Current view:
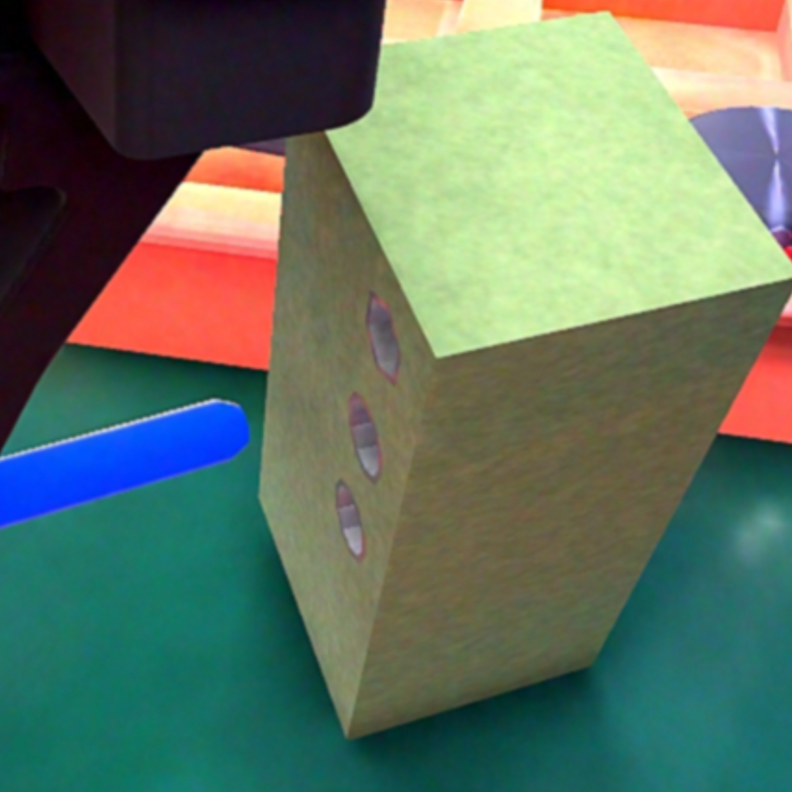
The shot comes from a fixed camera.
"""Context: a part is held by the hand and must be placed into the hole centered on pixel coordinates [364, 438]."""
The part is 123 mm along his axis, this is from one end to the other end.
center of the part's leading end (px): [240, 424]
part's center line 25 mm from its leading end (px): [48, 479]
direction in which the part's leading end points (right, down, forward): [0.87, -0.24, 0.42]
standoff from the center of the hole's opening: 13 mm
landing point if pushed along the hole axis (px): [333, 402]
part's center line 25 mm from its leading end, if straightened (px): [42, 470]

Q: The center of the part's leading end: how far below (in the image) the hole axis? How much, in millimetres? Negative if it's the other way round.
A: -5

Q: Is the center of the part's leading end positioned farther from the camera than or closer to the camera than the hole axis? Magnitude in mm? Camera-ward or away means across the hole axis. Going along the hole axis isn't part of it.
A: farther, 10 mm

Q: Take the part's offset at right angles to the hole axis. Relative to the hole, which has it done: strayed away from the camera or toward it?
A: away

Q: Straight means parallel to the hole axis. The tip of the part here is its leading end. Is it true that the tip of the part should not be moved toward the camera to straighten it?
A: No

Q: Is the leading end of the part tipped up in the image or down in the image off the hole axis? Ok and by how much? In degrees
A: up, 3.0°
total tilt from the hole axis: 8.9°
